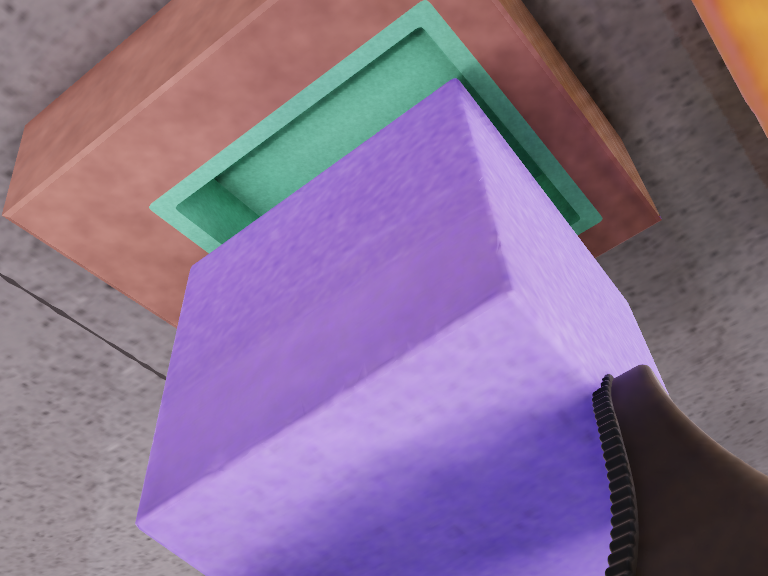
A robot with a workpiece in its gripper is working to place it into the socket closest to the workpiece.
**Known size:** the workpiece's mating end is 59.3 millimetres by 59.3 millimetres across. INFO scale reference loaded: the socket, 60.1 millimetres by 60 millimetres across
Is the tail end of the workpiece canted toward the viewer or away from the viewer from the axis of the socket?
toward

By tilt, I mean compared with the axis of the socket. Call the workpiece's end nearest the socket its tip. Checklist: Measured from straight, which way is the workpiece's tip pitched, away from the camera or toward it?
The tip is pitched 11° away from the camera.

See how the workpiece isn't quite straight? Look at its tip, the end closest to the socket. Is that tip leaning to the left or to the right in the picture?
Right

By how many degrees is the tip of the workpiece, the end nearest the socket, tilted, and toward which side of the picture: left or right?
2° to the right

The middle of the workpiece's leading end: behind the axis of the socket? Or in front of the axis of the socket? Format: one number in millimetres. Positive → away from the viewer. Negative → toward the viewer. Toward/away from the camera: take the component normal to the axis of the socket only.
0

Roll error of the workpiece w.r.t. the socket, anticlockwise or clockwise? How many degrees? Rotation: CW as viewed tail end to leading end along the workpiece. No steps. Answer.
clockwise, 1°

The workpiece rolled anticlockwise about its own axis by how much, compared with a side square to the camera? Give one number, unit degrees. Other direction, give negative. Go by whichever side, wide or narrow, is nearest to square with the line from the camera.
+30

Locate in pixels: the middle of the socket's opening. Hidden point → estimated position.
x=386, y=213

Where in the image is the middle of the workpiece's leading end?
x=415, y=284

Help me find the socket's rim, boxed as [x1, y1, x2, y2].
[172, 25, 583, 350]

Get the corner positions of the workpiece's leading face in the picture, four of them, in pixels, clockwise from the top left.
x=188, y=266, x=455, y=73, x=630, y=302, x=385, y=444

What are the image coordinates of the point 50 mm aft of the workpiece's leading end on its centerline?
x=442, y=487

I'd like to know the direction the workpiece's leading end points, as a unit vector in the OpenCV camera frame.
[-0.05, -0.58, 0.81]

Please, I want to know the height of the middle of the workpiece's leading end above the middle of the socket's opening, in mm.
22 mm

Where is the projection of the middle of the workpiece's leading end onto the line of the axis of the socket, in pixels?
x=400, y=289

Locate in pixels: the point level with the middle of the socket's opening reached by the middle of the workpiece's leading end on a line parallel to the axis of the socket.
x=400, y=209
